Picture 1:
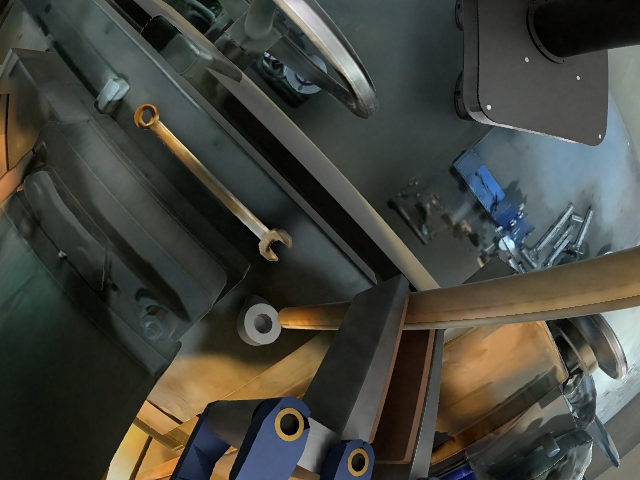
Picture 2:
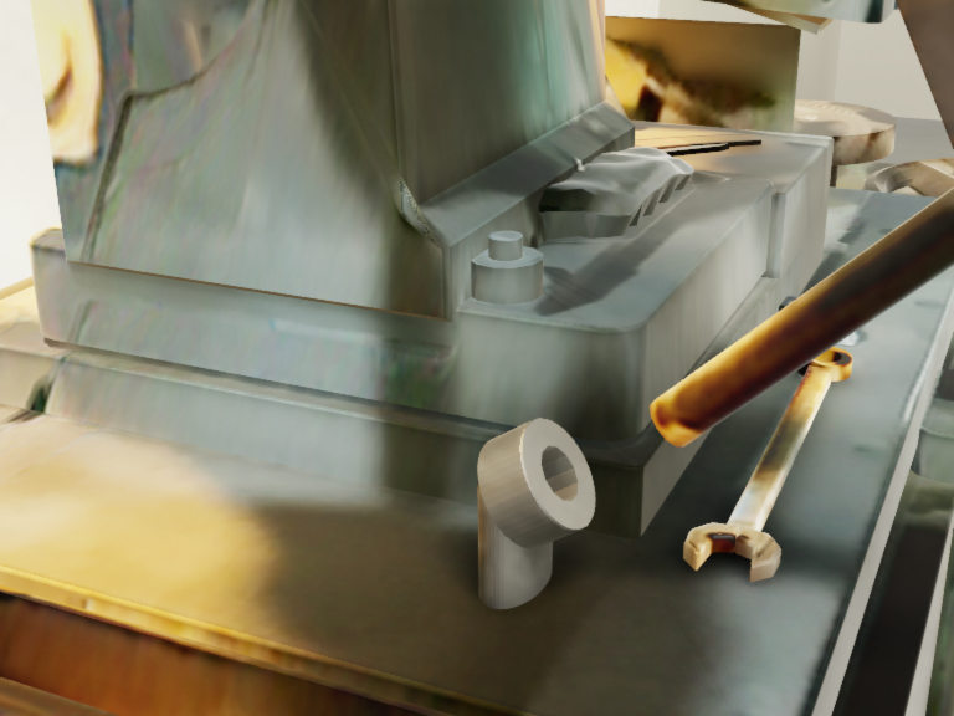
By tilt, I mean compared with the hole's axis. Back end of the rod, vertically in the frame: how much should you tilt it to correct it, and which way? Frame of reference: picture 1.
6°, up
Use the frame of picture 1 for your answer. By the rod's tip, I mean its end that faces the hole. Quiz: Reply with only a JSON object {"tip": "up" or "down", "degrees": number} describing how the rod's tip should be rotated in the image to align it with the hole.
{"tip": "down", "degrees": 6}
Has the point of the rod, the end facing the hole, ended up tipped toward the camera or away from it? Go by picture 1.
Away from it
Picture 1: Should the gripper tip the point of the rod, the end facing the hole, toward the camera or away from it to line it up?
Toward the camera
